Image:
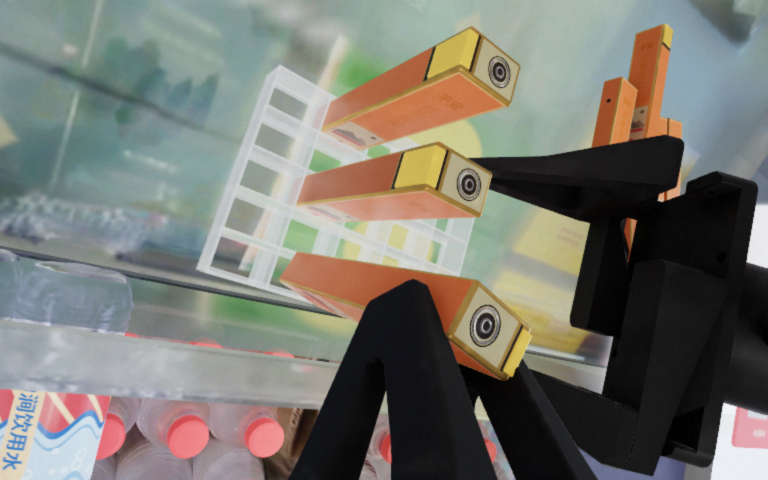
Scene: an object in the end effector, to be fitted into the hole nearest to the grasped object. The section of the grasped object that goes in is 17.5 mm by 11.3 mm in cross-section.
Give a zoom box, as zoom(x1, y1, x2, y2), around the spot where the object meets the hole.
zoom(250, 170, 410, 330)
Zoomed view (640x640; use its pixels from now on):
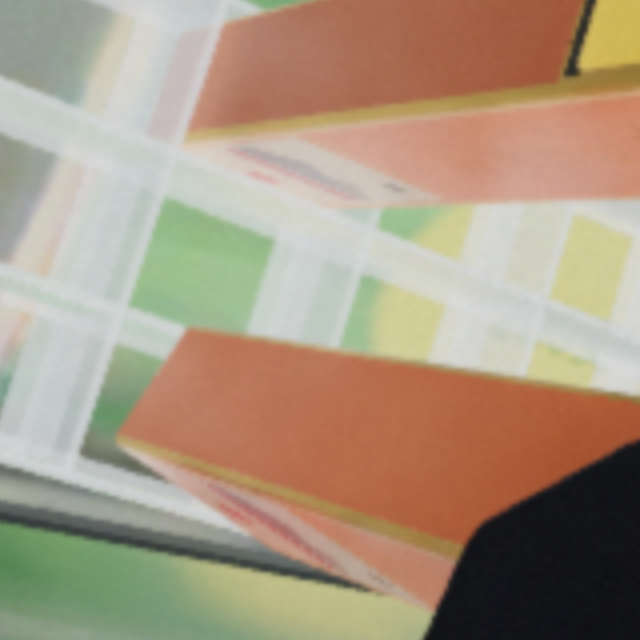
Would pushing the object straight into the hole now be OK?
No. Twist the object 16 deg anticlockwise, as seen from its tail end. Then push it straight in.
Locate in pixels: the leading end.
(233, 438)
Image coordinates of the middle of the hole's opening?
(200, 426)
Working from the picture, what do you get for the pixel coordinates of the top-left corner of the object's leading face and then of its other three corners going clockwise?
(188, 320), (348, 436), (276, 553), (108, 440)
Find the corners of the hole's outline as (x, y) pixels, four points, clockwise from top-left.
(124, 318), (318, 384), (271, 530), (72, 472)
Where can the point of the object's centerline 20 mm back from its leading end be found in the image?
(343, 470)
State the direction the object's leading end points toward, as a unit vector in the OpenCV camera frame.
[-0.53, -0.04, 0.84]
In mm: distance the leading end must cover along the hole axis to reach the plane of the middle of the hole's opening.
6.7 mm
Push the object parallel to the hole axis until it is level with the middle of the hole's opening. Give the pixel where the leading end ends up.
(201, 431)
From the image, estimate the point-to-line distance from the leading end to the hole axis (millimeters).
0.4
